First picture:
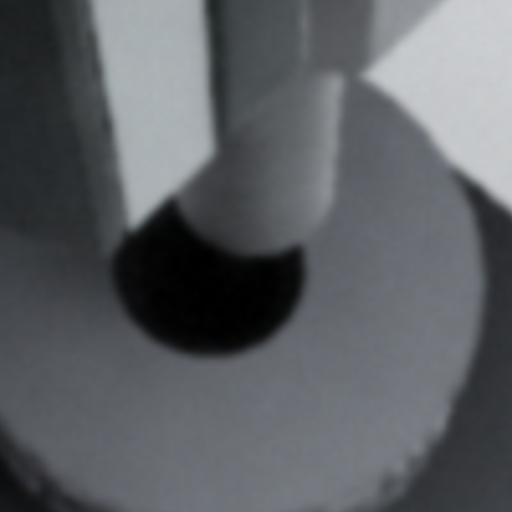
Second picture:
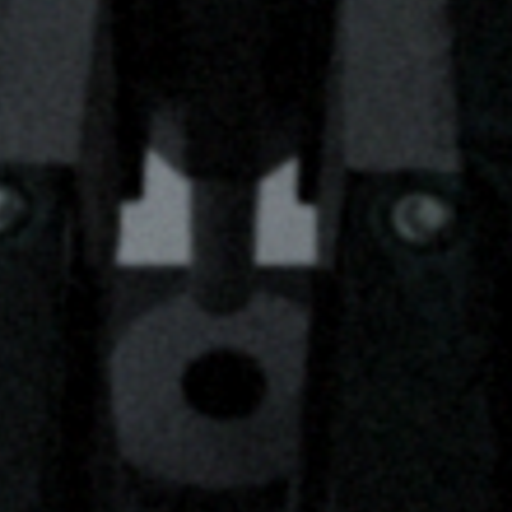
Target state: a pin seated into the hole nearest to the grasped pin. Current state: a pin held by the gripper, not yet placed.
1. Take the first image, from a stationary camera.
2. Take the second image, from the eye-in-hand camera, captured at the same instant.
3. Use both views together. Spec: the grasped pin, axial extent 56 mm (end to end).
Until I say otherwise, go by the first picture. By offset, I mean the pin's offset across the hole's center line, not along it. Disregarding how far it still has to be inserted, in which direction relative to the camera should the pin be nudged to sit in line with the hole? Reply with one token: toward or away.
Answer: away
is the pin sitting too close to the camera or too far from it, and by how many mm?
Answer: too close to the camera, 1.2 mm
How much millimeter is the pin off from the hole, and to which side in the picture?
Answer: 1.7 mm to the right
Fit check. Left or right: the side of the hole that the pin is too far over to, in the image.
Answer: Right
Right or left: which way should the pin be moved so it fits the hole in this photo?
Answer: left
